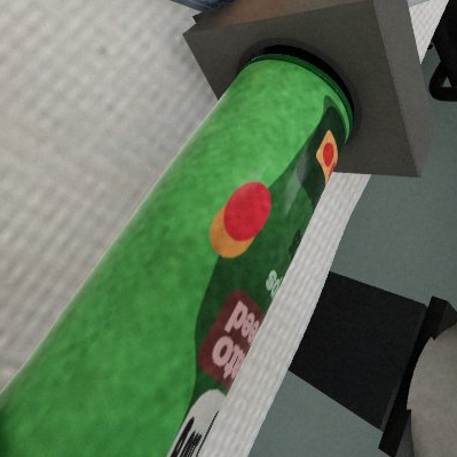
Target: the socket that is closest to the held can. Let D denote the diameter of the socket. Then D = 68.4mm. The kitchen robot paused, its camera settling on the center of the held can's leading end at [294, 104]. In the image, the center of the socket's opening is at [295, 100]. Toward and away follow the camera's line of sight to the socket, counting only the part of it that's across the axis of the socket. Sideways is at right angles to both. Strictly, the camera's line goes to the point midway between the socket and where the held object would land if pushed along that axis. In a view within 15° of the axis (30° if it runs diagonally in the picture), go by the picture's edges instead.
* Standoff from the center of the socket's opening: 4.3 mm
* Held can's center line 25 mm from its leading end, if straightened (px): [273, 134]
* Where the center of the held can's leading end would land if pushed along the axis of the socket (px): [297, 100]
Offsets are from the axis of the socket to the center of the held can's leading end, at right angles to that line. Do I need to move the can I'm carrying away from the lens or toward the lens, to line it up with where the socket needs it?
I need to move it away from the lens.
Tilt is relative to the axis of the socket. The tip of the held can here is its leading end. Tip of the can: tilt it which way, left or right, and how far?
3° to the right
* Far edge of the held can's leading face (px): [273, 133]
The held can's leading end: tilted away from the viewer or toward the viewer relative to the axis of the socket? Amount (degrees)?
Toward, 4°
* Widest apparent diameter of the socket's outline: 124 px
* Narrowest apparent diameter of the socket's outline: 87 px
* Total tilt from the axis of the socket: 6°
